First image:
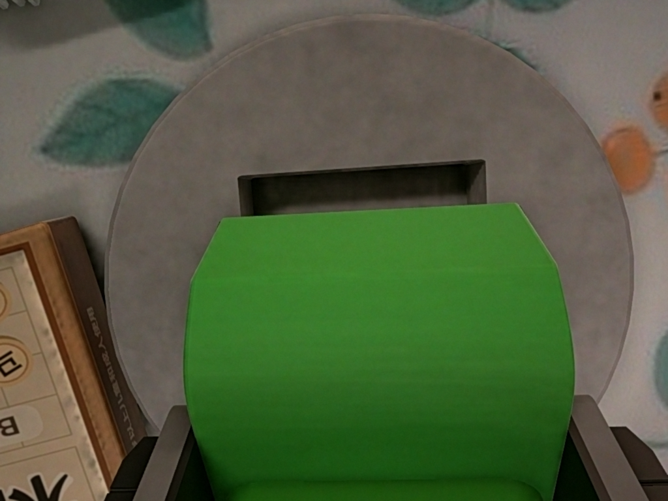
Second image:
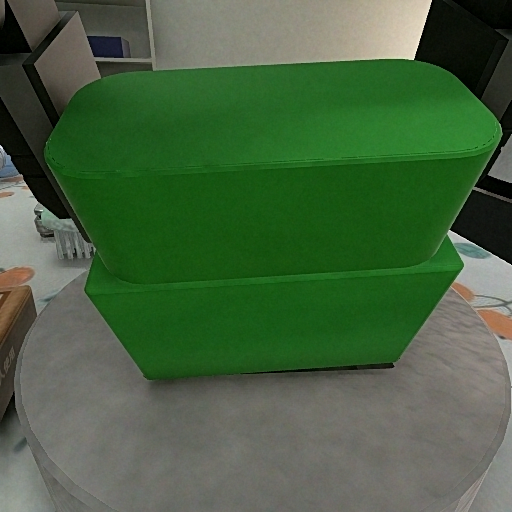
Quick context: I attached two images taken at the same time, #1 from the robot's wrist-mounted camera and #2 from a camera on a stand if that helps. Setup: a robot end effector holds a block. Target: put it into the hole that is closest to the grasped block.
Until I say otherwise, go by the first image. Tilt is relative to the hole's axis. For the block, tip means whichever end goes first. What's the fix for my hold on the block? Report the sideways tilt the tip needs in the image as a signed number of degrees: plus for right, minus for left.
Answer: -2°

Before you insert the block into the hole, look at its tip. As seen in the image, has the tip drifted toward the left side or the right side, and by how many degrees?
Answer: The right side, 2 degrees

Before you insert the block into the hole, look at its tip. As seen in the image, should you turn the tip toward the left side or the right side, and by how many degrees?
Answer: The left side, 2 degrees

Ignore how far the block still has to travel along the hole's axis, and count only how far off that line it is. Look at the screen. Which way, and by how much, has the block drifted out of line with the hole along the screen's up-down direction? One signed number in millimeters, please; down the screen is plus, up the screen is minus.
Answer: +6.2 mm

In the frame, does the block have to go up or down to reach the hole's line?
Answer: It has to go up in the frame.

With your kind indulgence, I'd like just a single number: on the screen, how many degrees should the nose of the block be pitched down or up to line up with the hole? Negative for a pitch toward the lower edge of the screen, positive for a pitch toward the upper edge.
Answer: -24°

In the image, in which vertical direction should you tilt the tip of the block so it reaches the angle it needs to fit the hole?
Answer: Down

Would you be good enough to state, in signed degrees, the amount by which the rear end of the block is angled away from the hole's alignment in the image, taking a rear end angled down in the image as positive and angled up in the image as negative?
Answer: +24°
